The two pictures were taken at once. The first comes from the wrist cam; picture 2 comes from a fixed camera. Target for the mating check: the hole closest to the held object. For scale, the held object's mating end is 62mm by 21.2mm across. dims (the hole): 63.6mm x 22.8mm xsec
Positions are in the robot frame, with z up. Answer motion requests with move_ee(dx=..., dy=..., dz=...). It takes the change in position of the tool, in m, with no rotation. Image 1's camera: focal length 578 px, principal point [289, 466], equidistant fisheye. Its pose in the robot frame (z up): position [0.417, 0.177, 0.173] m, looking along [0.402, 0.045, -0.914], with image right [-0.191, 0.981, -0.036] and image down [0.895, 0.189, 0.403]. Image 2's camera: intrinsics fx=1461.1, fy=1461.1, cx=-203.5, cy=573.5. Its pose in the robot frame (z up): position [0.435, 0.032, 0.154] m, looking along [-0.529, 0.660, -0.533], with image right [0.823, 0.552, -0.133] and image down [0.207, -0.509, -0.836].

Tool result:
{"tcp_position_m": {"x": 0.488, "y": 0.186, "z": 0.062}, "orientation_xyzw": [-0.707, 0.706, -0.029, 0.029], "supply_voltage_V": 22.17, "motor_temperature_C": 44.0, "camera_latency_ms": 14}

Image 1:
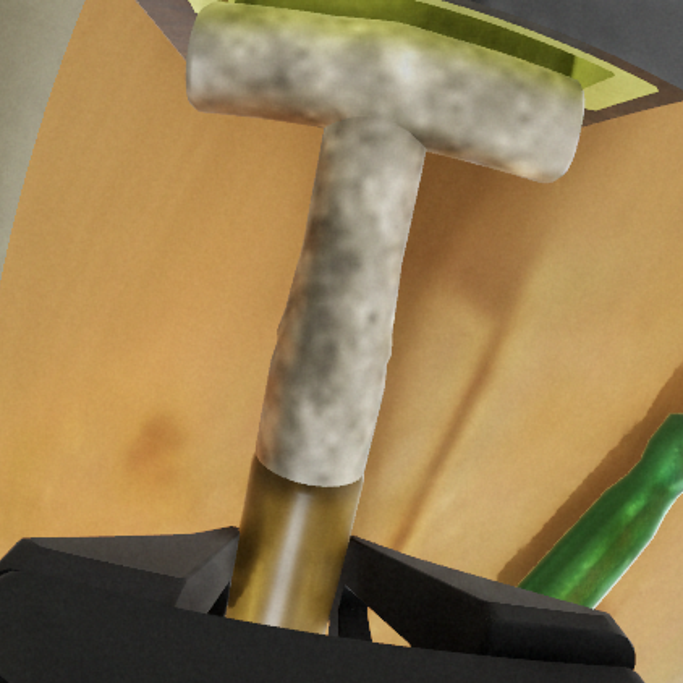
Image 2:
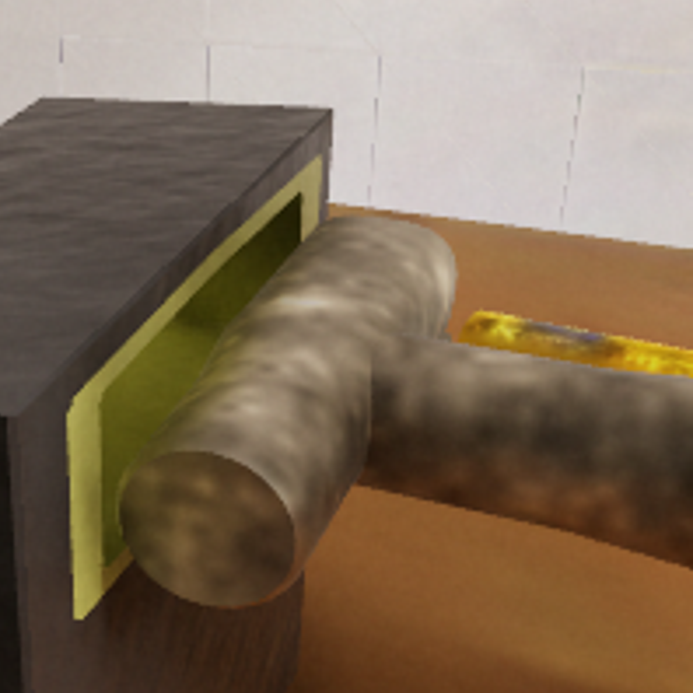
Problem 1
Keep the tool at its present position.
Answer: move_ee(dx=0.000, dy=0.000, dz=0.000)
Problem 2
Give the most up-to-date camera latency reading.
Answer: 14 ms
